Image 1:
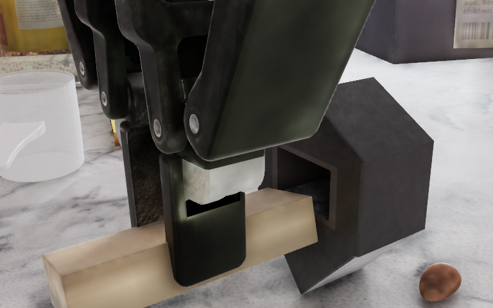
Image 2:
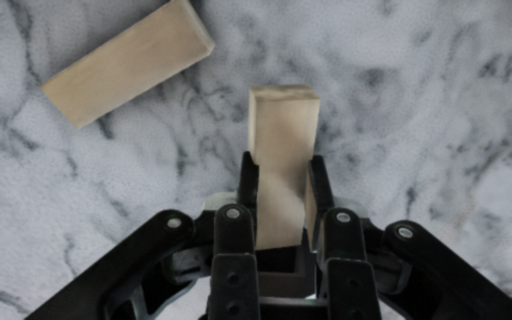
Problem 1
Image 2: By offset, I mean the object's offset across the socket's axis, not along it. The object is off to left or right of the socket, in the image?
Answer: Right

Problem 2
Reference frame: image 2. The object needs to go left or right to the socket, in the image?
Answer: Left

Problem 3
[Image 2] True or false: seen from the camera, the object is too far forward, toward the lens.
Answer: False

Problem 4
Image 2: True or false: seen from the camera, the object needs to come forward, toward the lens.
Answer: True

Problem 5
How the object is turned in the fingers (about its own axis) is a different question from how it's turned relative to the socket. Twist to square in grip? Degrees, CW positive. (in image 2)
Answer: +13°

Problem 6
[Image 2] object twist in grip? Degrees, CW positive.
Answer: -13°

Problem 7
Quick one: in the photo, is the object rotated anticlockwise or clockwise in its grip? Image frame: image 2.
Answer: It's rotated anticlockwise in its grip.

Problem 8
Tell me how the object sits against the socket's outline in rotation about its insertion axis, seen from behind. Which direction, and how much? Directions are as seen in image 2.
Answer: Counterclockwise, 14 degrees
